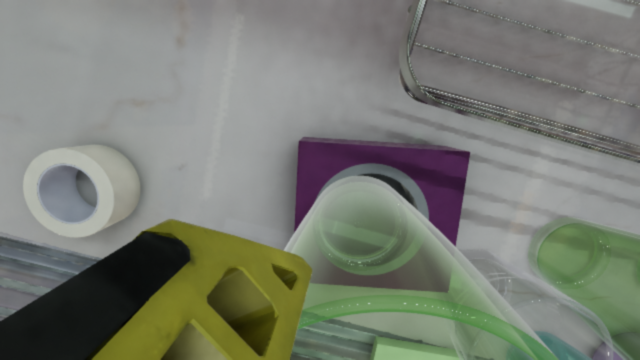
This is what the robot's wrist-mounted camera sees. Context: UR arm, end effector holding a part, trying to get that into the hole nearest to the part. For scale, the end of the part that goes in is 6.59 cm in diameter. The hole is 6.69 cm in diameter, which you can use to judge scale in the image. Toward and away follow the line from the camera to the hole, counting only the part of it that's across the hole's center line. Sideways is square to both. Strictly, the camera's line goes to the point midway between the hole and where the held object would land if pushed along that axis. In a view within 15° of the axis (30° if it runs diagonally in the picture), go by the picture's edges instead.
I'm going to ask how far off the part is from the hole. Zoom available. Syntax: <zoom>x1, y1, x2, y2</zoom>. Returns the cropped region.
<zoom>190, 70, 470, 350</zoom>
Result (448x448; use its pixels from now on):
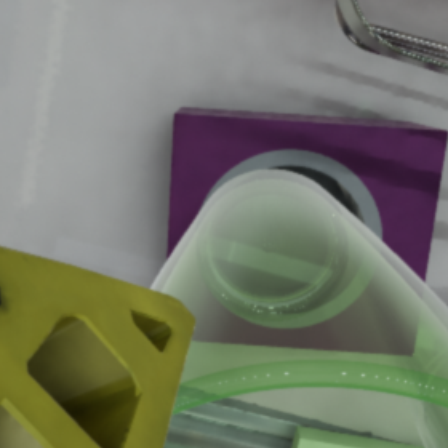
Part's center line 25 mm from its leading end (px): (273,268)
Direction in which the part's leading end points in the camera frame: [0.08, -0.25, 0.96]

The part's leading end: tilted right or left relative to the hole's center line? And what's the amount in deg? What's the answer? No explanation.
4 deg right

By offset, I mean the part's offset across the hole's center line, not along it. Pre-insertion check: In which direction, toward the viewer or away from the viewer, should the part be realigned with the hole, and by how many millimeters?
Away from the viewer, 8.2 mm

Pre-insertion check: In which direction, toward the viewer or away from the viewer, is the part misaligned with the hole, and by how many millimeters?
Toward the viewer, 8.2 mm
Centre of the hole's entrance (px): (287,242)

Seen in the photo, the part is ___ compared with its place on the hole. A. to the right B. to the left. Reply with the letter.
B

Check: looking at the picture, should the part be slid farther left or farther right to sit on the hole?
Farther right

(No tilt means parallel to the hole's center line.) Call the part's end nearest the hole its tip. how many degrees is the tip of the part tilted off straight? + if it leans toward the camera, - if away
+2°
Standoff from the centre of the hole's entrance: 1.48 cm
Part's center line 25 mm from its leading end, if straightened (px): (277,264)
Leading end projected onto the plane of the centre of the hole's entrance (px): (266,230)
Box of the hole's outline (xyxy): [209, 165, 365, 314]
